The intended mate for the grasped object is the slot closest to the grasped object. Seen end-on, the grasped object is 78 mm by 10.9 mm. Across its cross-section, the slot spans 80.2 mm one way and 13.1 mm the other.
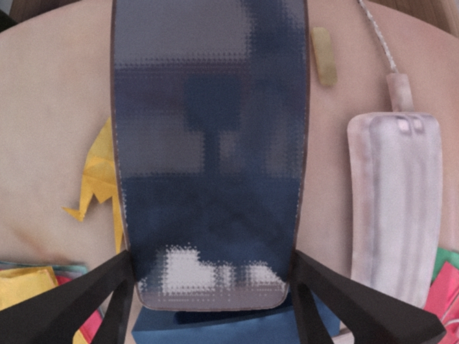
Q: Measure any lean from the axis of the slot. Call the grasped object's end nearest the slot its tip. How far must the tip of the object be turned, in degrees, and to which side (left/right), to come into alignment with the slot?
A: 9 degrees, right
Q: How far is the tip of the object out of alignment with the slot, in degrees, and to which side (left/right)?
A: 9 degrees, left
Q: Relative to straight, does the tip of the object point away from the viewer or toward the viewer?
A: away
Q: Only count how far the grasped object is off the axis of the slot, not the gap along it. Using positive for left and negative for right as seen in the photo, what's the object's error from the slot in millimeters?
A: +16.4 mm
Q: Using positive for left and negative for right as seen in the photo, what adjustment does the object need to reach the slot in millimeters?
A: -16.4 mm
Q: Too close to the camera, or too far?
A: Too close.
